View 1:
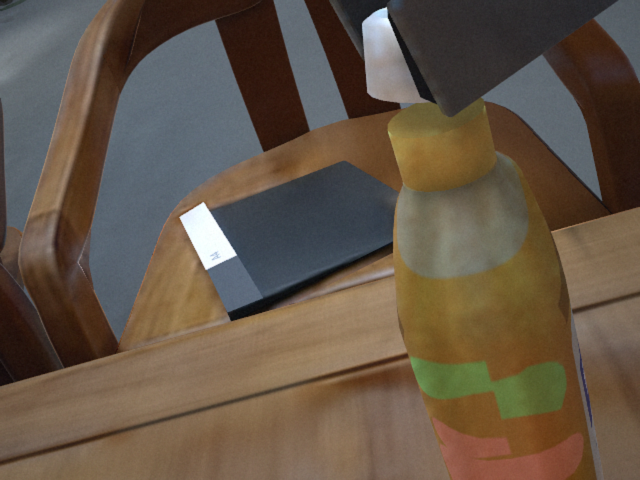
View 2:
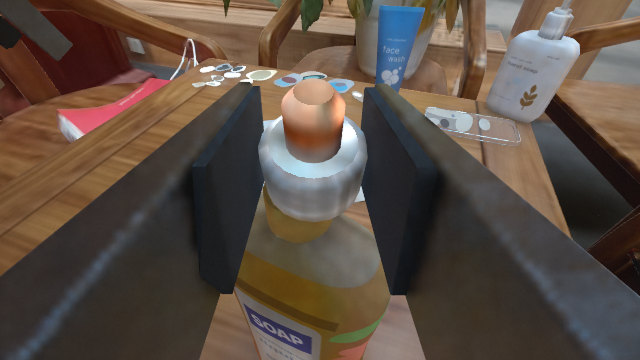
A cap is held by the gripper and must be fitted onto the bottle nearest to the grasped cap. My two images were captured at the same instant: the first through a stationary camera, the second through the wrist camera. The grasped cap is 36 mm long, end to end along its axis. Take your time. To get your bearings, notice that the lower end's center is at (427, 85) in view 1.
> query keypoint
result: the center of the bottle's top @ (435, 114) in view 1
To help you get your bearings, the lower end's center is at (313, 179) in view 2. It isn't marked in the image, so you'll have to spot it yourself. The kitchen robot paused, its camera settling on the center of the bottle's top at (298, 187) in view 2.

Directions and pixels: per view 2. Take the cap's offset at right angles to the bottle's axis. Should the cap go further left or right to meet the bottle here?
left

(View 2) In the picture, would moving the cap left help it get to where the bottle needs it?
Yes

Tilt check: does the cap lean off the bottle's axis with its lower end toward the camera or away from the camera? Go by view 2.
Away

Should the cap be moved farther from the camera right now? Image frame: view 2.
Yes

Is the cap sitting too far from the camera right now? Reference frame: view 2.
No

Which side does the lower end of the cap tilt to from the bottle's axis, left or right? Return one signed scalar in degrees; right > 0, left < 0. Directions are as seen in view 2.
0
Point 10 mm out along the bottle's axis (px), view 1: (425, 78)
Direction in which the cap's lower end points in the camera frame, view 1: [0.10, 0.90, 0.43]
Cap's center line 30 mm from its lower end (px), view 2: (313, 111)
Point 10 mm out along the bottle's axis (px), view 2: (297, 165)
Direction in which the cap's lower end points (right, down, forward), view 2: [-0.02, 0.56, 0.83]
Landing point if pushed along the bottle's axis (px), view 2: (313, 191)
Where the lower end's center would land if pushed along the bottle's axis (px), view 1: (433, 106)
